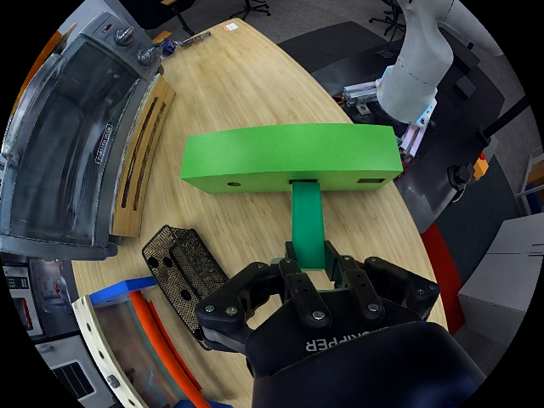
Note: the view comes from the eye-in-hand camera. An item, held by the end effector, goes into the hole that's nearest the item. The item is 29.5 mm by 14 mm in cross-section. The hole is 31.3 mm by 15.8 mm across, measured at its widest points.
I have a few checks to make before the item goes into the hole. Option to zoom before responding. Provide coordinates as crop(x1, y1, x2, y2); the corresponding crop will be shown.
crop(220, 150, 360, 290)
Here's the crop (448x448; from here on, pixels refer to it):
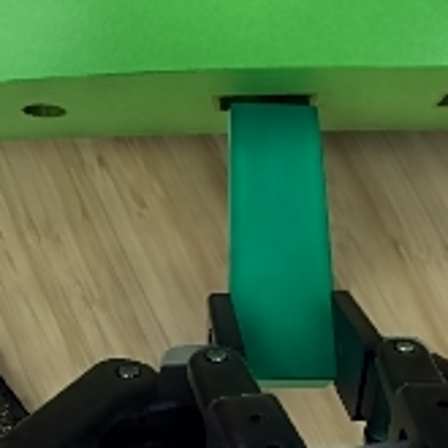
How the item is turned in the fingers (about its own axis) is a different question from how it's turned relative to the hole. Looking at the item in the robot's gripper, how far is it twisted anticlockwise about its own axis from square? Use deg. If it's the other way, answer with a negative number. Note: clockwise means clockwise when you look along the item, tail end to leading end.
2.0
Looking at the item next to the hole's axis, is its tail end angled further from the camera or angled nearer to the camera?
Nearer
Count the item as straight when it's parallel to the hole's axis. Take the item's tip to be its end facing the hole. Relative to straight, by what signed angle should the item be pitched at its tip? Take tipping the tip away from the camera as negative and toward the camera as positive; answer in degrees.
+20.3°
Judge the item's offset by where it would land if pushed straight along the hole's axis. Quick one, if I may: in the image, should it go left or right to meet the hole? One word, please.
left
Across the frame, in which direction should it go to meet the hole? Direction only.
left
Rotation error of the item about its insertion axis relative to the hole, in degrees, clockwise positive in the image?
+5.9
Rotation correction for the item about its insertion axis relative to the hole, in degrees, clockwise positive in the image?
-5.9
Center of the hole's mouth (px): (264, 102)
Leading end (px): (272, 115)
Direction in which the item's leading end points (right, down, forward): [0.05, -0.85, 0.52]
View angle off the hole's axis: 72.1°
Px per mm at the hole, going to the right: 2.9
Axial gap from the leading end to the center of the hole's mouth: 4.4 mm
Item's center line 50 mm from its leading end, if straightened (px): (275, 263)
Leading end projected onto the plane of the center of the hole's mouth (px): (271, 102)
